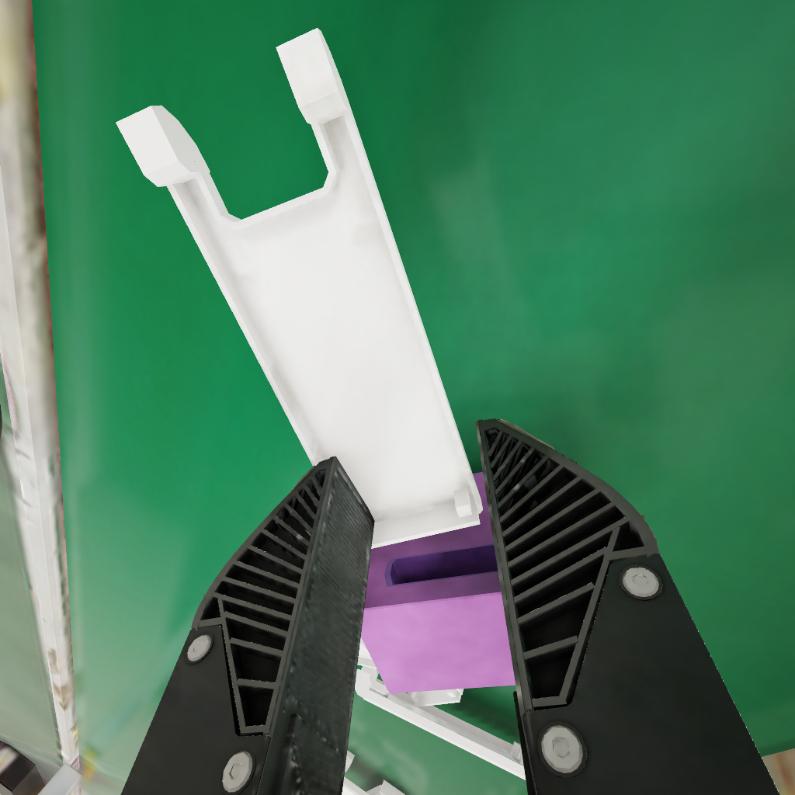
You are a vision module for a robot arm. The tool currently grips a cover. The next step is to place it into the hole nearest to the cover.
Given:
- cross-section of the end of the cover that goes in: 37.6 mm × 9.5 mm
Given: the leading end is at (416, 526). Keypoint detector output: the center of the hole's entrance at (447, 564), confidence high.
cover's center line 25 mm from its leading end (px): (385, 454)
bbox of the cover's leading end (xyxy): [353, 499, 482, 551]
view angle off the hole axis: 47°
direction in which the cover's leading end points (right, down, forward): [0.33, 0.85, 0.42]
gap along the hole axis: 2.7 cm
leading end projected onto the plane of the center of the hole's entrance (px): (443, 595)

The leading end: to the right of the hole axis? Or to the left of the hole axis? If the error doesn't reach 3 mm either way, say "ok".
left

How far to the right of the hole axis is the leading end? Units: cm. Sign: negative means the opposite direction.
-0.5

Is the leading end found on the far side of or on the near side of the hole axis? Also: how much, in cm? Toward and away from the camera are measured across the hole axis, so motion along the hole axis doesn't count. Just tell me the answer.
1.1 cm to the near side

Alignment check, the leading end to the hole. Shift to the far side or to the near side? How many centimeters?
1.1 cm to the far side

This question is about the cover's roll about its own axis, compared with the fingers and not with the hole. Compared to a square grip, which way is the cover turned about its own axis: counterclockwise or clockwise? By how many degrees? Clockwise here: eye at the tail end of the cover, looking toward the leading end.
3° counterclockwise

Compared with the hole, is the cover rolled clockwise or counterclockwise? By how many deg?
5° counterclockwise

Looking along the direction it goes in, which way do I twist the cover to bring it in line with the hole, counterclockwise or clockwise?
Twist it 5° clockwise.

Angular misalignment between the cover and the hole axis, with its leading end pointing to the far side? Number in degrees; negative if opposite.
3

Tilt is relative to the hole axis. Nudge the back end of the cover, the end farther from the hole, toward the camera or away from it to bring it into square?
Away from it
